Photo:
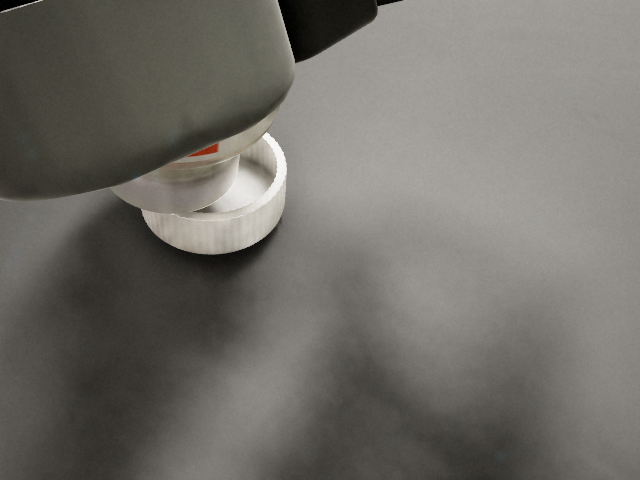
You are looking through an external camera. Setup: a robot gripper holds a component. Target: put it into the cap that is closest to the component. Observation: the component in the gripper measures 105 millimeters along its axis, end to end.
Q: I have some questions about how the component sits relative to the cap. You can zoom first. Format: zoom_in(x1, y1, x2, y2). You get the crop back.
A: zoom_in(50, 0, 400, 350)
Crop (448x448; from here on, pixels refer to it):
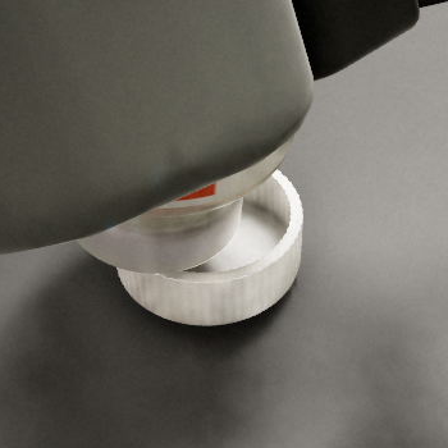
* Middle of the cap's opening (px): [206, 210]
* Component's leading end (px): [154, 204]
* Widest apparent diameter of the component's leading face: 178 px
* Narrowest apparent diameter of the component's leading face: 129 px
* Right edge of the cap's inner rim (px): [291, 203]
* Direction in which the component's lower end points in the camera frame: [-0.19, 0.58, 0.79]
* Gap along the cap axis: 3.2 mm
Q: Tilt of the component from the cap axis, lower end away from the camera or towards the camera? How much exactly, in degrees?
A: Away, 5 degrees
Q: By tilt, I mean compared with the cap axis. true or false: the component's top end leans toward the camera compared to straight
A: true
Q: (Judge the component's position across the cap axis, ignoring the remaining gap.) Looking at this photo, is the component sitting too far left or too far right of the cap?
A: It's sitting too far left.
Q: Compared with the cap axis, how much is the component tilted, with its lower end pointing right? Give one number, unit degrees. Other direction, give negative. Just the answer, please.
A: -5
